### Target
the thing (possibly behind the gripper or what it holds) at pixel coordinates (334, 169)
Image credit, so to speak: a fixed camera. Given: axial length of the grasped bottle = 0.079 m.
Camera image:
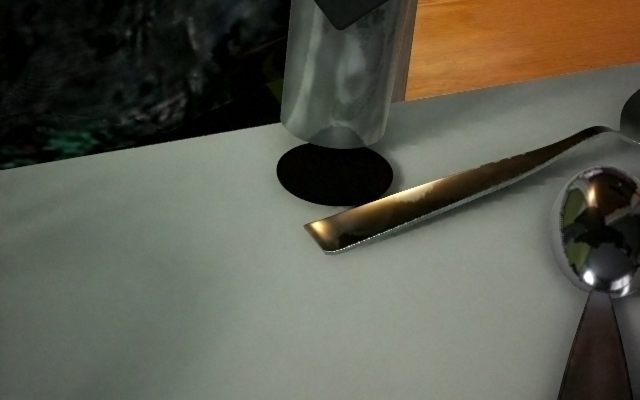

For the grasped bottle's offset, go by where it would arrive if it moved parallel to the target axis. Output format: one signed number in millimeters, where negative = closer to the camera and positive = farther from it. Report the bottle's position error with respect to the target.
22
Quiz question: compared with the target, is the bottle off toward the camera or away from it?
Away from it
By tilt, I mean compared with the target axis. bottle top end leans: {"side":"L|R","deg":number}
{"side":"R","deg":4}
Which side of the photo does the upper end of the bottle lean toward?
The right.
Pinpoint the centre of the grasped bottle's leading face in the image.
(332, 122)
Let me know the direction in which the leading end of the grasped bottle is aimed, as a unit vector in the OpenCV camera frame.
[-0.12, 0.82, 0.55]
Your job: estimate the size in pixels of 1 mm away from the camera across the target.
1.9
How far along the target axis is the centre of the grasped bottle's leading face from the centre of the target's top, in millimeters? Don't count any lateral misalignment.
3 mm
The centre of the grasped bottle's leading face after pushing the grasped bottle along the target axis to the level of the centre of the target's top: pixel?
(332, 131)
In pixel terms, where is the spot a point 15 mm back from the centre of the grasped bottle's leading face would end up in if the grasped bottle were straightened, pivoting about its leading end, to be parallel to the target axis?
(335, 76)
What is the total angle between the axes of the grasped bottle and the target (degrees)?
4
